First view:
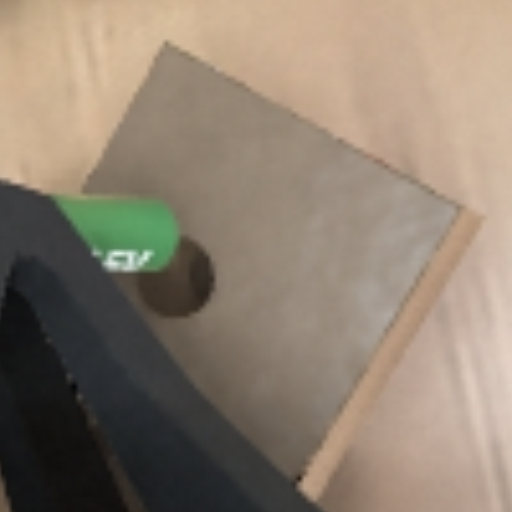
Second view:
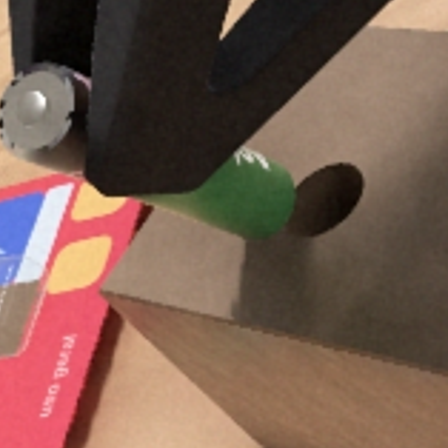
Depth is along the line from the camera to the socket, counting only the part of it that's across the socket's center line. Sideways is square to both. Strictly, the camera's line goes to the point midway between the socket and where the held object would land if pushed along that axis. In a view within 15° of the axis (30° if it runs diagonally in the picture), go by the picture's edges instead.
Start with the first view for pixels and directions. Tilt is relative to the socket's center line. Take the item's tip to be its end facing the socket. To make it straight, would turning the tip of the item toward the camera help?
No
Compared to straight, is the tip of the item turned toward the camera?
Yes
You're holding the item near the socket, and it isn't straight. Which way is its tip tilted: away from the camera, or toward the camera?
toward
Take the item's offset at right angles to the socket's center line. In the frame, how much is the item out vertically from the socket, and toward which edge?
6 mm, toward the top edge
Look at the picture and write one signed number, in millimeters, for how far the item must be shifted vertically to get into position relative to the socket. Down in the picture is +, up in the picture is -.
+6 mm
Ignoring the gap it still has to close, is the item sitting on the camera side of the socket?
No
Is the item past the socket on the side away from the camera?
Yes
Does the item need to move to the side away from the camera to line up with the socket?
No
